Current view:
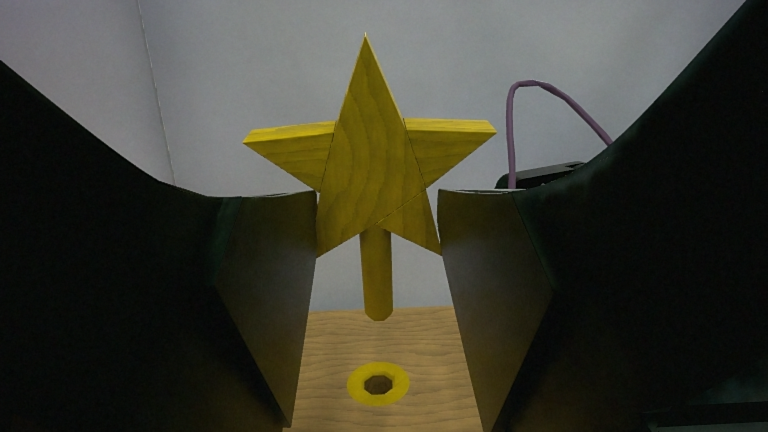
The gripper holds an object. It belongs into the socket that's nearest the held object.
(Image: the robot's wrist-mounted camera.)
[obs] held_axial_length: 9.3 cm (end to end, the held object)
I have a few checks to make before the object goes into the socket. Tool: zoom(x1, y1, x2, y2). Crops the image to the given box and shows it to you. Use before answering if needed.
zoom(260, 160, 520, 420)
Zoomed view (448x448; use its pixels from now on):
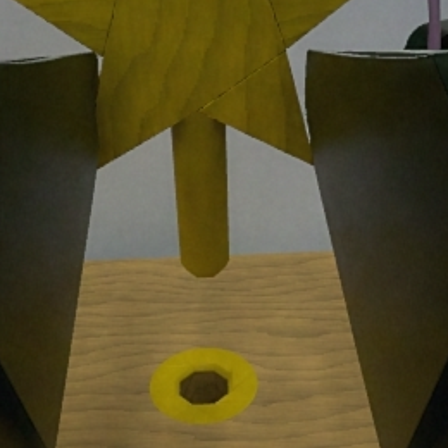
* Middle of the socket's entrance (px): (203, 383)
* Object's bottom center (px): (205, 265)
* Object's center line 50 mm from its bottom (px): (194, 50)
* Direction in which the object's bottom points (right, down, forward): [0.03, 0.87, 0.50]
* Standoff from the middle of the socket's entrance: 30 mm
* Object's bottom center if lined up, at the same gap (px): (197, 266)
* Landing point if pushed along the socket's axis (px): (211, 382)

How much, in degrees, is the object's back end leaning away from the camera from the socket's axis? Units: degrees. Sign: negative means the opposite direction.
-12

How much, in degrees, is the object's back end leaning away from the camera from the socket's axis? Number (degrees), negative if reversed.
-12
